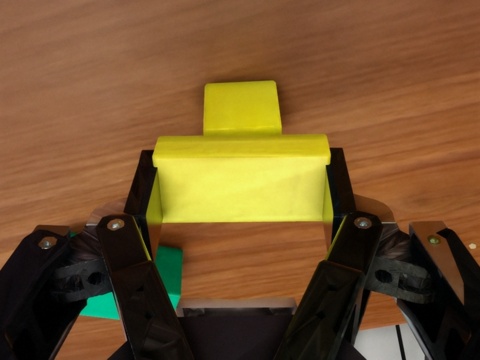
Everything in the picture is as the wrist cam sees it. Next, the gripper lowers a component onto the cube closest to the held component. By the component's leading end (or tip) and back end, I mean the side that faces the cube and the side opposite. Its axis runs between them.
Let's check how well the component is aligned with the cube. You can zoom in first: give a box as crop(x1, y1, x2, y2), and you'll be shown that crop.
crop(100, 0, 370, 270)
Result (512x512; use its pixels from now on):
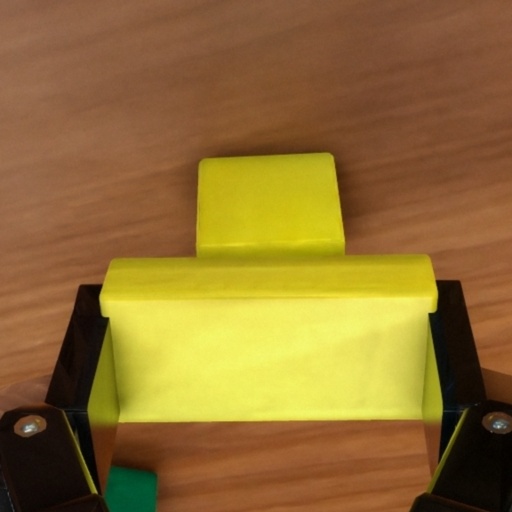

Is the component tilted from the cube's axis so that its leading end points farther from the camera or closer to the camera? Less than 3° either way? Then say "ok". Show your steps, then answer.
Leading end at (271, 319)
10 mm back along its center line: (270, 346)
If it were straight, that would be at (273, 354)
The difference has a component of 7.4 px closer to the camera
At about 3.78 px/mm, that's 7.4 / 3.78 = 2.0 mm
Its back end leans asin(2.0 / 10) = 12° that way, so its leading end points farther from the camera
Final answer: Farther

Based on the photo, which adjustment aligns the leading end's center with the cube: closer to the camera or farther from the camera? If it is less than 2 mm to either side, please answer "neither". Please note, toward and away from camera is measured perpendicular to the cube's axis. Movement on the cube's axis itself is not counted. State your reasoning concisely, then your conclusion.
Leading end at (271, 319), cube at (270, 298)
Gap along the axis ≈ 5.9 mm
Pushed straight on, it lands at (270, 299)
Its miss has a component of 0.3 px farther from the camera
Scale that way ≈ 3.74 px/mm
Offset = 0.3 / 3.74 = 0.1 mm
Final answer: neither

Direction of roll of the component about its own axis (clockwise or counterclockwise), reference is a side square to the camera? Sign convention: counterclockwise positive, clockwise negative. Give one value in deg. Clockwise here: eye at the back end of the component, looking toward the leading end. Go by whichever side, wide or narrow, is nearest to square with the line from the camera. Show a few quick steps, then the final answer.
Across its leading end, its midline runs from (117, 320) to (425, 317)
Square to the camera, that would run from (117, 314) to (425, 323)
So it's rolled about 3° counterclockwise
Final answer: 3

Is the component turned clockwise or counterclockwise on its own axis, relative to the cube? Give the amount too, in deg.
Clockwise, 1°

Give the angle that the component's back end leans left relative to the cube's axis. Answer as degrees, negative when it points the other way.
3

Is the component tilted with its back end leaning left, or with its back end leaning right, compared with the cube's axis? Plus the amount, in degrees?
Left, 3°

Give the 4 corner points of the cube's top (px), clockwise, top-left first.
(191, 245), (345, 237), (342, 347), (202, 354)

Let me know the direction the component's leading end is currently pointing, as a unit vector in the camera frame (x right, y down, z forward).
[0.02, -0.54, 0.84]

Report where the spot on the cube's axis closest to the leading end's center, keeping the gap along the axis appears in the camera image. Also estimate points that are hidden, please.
(271, 318)
